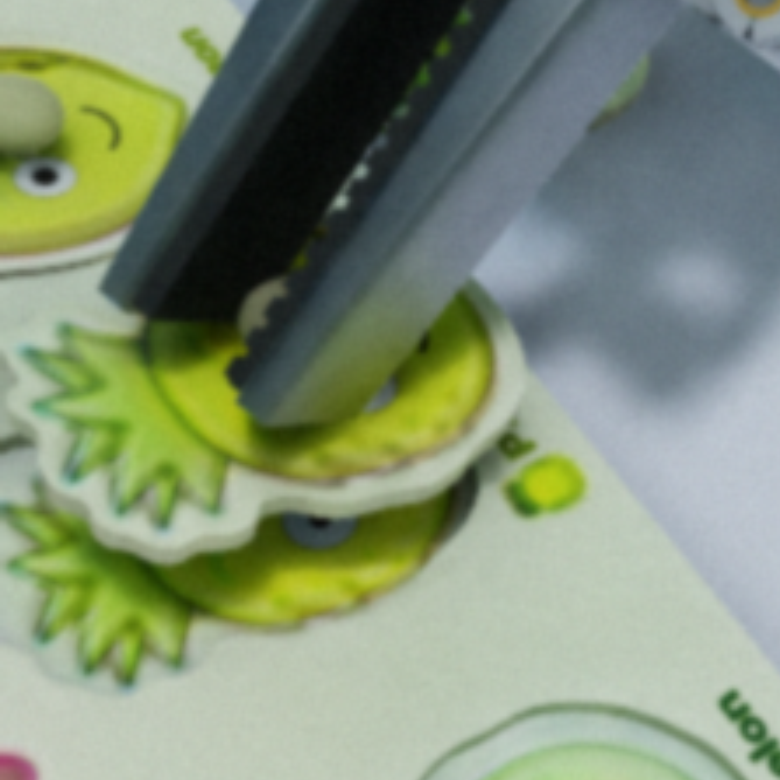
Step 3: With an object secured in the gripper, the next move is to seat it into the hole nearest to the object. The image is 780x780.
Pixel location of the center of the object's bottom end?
[280, 381]
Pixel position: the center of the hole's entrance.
[230, 485]
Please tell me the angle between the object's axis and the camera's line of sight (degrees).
41°
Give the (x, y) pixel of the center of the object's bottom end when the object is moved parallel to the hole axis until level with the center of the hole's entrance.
[280, 443]
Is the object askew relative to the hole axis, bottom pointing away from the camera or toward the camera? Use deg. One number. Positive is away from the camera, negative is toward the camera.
-4
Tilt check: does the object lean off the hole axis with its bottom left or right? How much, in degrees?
left, 4°
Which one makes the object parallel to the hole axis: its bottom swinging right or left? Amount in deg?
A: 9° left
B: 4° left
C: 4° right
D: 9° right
C
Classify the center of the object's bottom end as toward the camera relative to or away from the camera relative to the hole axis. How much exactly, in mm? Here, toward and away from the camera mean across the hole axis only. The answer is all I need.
away, 6.5 mm
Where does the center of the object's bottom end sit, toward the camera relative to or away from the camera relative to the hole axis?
away
